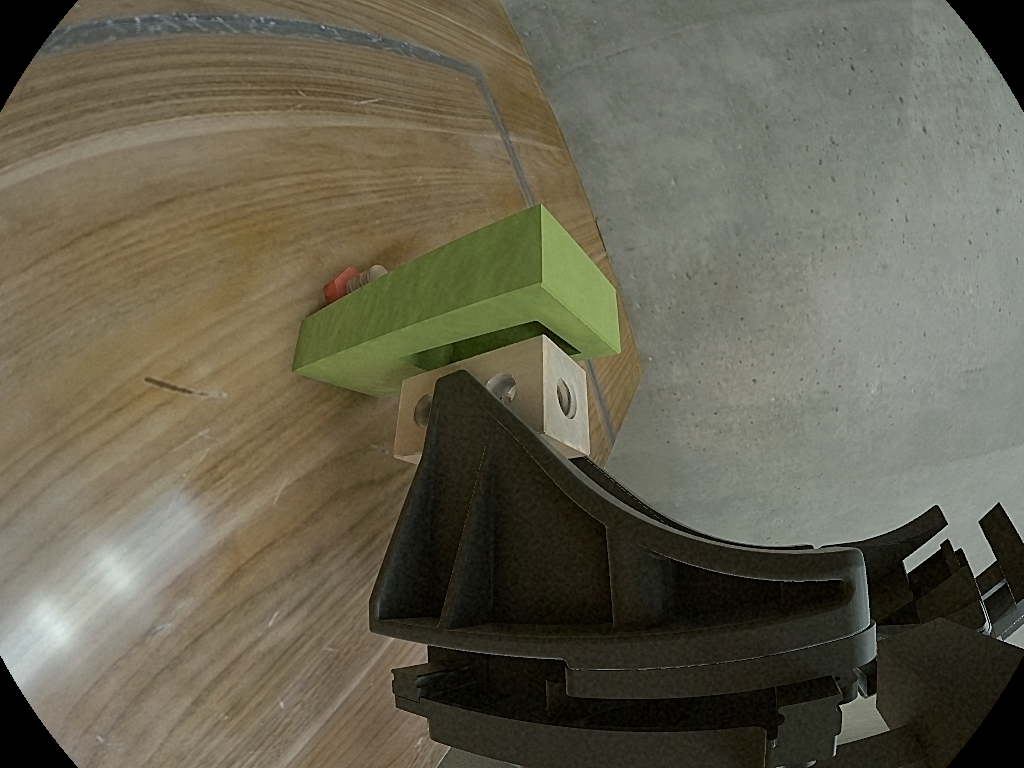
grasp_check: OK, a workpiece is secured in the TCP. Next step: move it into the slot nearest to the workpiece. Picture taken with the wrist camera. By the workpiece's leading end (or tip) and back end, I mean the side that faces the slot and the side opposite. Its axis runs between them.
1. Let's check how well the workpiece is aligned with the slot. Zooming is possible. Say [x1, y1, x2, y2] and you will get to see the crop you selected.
[280, 180, 630, 530]
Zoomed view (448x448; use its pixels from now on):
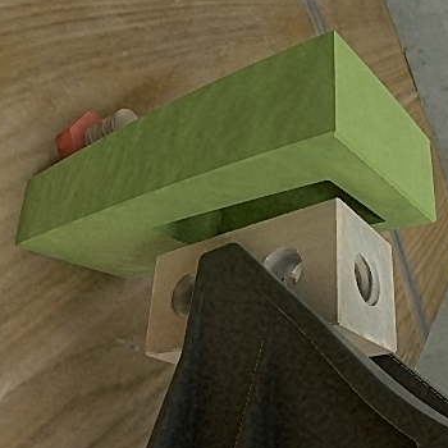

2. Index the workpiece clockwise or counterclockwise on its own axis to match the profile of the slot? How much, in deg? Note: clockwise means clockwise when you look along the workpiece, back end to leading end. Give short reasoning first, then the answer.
Across its leading end, its midline runs from [190, 272] to [367, 222]
Matched to the slot, that would run from [190, 272] to [367, 221]
So it's rolled about 0°
Answer: 0°

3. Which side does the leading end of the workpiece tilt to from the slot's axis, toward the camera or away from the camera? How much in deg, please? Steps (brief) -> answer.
Leading end at [268, 249]
10 mm back along its center line: [267, 283]
If it were straight, that would be at [267, 284]
The difference has a component of 1.2 px toward the camera
At about 0.86 px/mm, that's 1.2 / 0.86 = 1.4 mm
Its back end leans asin(1.4 / 10) = 8° that way, so its leading end points away from the camera
Answer: away, 8°

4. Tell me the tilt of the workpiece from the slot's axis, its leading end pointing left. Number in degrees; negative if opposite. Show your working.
Leading end at [268, 249]
10 mm back along its center line: [267, 283]
If it were straight, that would be at [267, 284]
The difference has a component of 0.3 px left
At about 3.7 px/mm, that's 0.3 / 3.7 = 0.1 mm
Its back end leans asin(0.1 / 10) = 1° that way, so its leading end points right
Answer: -1

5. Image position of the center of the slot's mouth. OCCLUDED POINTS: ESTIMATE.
[261, 224]

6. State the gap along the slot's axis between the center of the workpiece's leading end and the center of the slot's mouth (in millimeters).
7.3 mm

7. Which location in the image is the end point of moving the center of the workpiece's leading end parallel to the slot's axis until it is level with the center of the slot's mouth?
[269, 224]

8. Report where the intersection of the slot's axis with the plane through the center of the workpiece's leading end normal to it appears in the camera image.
[260, 249]

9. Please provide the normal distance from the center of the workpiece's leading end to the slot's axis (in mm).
2.4 mm
